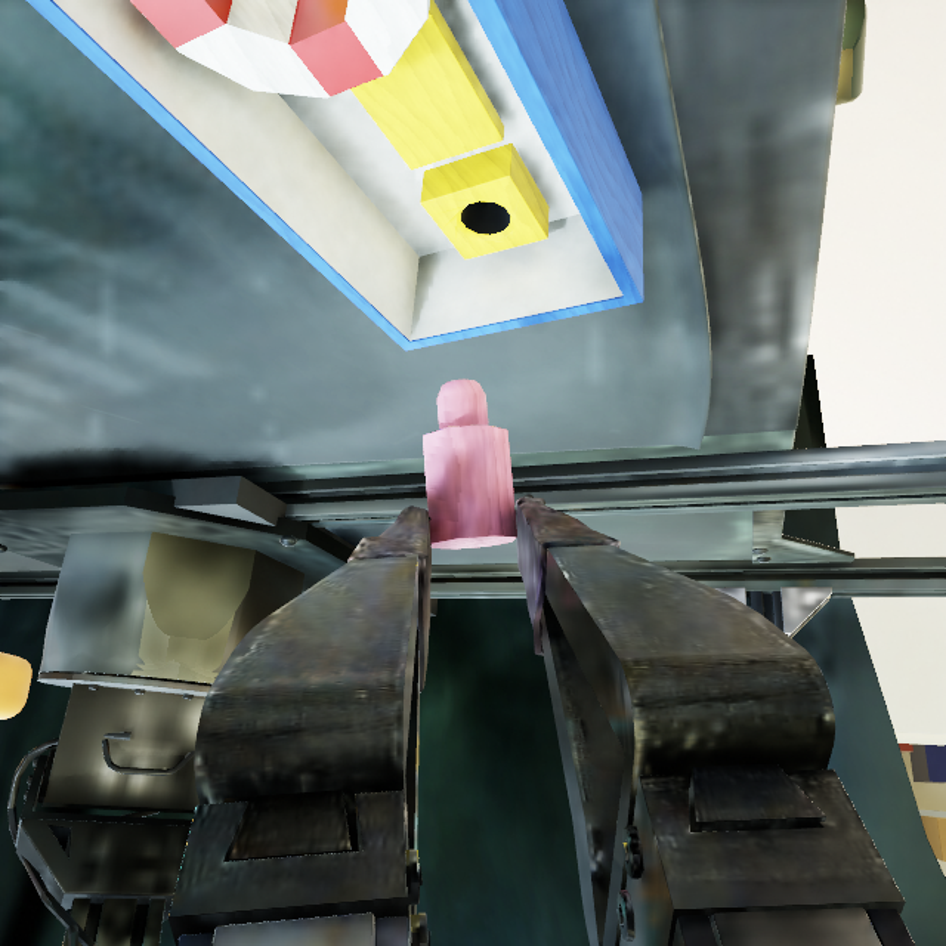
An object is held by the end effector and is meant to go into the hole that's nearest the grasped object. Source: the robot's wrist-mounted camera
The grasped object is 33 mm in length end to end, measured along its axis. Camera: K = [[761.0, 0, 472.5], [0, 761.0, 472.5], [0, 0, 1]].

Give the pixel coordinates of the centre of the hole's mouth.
(485, 221)
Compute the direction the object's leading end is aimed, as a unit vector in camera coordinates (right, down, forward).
[-0.08, -0.98, 0.21]
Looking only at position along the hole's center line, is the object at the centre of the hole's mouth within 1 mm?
No
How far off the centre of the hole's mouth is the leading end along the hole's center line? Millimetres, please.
41.6 mm
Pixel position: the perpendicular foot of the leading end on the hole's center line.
(473, 385)
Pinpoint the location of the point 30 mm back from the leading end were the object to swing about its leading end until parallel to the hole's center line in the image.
(448, 523)
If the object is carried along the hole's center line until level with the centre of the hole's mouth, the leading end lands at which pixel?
(473, 222)
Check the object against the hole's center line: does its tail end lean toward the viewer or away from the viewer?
Away
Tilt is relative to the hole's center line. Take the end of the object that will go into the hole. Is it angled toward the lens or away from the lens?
Toward the lens
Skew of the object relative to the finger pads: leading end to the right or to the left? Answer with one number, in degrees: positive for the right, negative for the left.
-3
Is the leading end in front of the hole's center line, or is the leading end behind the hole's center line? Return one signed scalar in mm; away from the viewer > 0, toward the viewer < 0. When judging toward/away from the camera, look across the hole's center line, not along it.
0.5
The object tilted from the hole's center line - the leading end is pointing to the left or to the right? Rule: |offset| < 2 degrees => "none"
Left
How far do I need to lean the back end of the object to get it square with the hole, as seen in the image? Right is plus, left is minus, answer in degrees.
-9°
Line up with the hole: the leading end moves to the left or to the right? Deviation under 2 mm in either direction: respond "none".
Right
